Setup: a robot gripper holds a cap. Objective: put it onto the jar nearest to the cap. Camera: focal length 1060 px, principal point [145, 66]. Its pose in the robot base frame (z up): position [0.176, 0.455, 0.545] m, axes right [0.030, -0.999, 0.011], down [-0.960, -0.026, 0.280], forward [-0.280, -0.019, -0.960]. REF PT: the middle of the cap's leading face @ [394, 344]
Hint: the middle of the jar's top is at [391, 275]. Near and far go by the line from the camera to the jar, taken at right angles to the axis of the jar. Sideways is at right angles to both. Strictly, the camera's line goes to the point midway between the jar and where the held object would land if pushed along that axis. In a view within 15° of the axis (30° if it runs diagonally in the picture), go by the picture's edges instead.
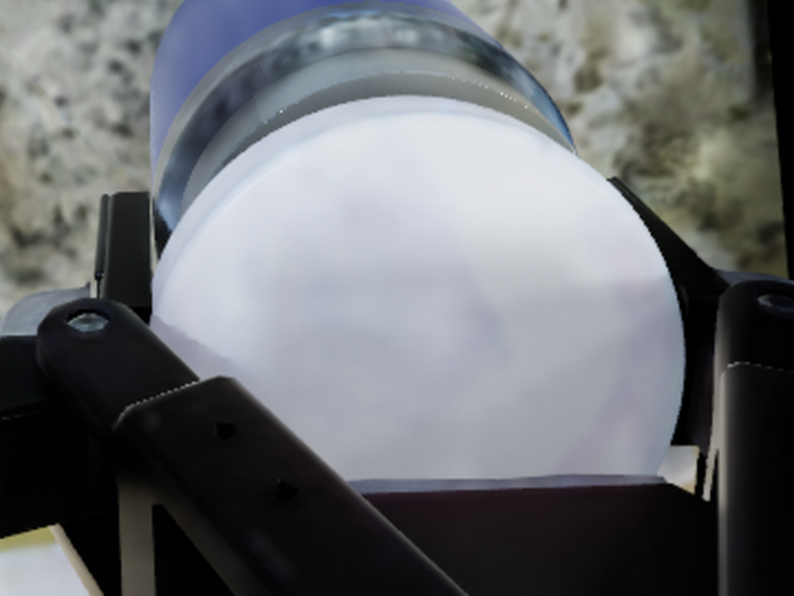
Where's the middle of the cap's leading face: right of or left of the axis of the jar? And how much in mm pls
Left, 3.6 mm

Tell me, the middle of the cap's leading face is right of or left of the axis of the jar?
Left

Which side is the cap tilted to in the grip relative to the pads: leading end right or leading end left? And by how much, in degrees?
0°

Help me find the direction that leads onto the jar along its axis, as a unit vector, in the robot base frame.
[0.00, 0.00, -1.00]

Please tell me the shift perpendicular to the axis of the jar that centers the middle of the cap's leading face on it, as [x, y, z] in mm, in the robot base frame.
[5.8, -1.0, 0.0]

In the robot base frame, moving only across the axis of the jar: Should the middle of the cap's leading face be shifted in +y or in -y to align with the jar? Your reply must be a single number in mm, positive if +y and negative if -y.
-1.0

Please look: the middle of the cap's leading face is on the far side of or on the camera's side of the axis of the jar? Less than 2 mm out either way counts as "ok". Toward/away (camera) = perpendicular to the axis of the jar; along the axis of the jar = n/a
Far side

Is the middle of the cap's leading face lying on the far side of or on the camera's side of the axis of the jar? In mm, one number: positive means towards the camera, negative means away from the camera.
-4.7

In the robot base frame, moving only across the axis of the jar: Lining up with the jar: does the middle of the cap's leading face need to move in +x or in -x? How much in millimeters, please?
+x, 5.8 mm

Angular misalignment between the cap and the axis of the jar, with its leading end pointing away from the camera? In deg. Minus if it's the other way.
8

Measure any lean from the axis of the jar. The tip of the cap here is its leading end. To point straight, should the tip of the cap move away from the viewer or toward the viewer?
toward
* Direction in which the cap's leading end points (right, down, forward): [0.00, -0.14, 0.99]
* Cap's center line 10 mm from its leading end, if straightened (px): [414, 388]
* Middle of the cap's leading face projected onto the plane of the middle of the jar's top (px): [380, 313]
